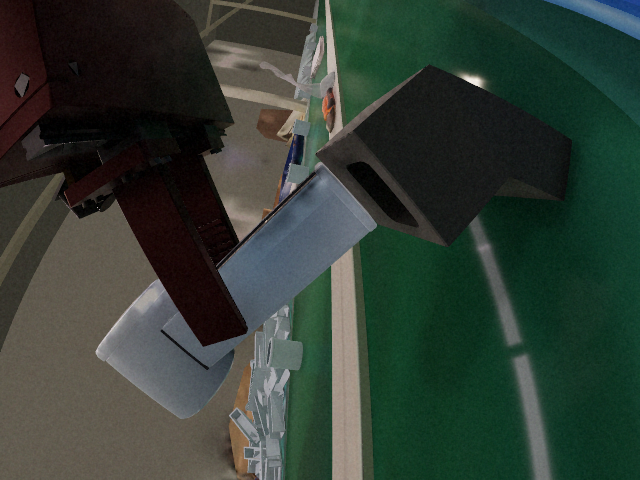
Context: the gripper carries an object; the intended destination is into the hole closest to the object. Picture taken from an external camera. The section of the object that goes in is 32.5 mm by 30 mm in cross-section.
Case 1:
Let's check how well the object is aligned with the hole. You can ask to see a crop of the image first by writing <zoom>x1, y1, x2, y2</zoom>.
<zoom>150, 70, 440, 360</zoom>
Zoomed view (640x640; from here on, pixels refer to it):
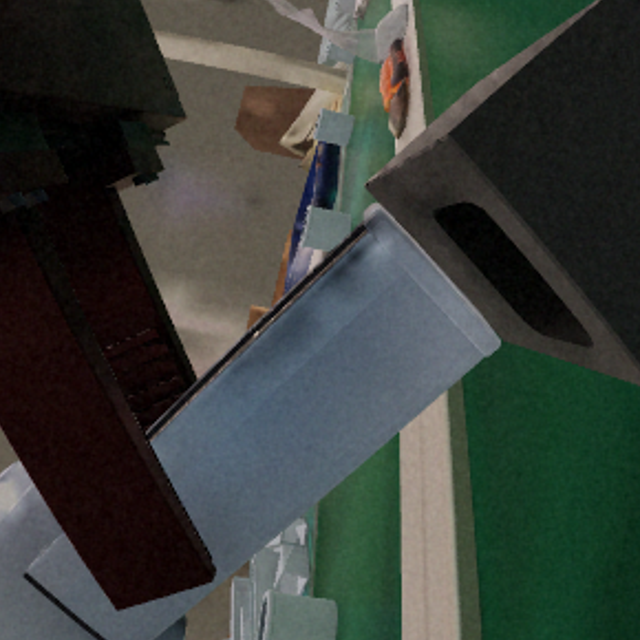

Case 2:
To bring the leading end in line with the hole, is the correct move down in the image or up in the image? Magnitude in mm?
Down, 10.1 mm

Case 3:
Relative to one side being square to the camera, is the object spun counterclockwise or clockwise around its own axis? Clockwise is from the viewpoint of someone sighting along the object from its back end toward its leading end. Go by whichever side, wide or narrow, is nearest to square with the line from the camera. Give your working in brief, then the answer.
Across its leading end, its midline runs from [377, 203] to [493, 329]
Square to the camera, that would run from [377, 203] to [495, 332]
So it's rolled about 11° clockwise
Answer: Clockwise

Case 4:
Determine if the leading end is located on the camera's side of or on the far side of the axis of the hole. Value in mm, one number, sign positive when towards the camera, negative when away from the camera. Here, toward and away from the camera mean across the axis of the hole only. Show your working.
Leading end at [437, 267], hole at [509, 275]
Gap along the axis ≈ 7.2 mm
Pushed straight in, it lands at [464, 241]
Its miss has a component of 8.6 px away from the camera
Scale that way ≈ 1.3 px/mm
Offset = 8.6 / 1.3 = 6.6 mm
Answer: -6.6

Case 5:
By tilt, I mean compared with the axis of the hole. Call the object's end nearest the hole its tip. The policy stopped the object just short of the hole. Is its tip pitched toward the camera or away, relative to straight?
Its tip is pitched toward the camera.

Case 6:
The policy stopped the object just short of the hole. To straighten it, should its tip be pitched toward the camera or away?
Its tip should be pitched away from the camera.

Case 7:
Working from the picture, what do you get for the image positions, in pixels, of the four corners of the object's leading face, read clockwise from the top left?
[375, 198], [480, 312], [509, 350], [379, 209]

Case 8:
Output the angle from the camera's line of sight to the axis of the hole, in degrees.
76°

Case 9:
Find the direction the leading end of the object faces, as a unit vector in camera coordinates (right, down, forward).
[0.73, -0.66, -0.19]

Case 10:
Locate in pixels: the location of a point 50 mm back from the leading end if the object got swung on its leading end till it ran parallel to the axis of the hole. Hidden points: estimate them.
[243, 456]

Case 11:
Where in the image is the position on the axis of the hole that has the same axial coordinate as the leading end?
[481, 303]
